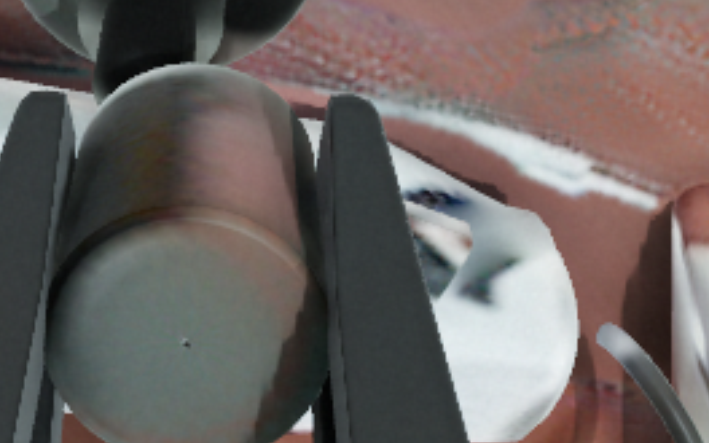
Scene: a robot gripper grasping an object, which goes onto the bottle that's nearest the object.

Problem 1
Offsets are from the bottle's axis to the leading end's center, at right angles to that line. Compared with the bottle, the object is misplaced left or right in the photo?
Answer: Right
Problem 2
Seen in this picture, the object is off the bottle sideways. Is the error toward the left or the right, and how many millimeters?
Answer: Toward the right, 5.3 mm
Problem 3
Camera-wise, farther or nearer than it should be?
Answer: Farther
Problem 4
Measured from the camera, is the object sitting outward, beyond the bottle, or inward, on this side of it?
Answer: Outward
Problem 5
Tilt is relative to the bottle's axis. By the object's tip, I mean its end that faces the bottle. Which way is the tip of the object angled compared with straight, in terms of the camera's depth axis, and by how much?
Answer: Away from the camera, 8.9°
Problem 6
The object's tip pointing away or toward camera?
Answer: away
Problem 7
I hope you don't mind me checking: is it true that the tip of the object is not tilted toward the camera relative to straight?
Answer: Yes
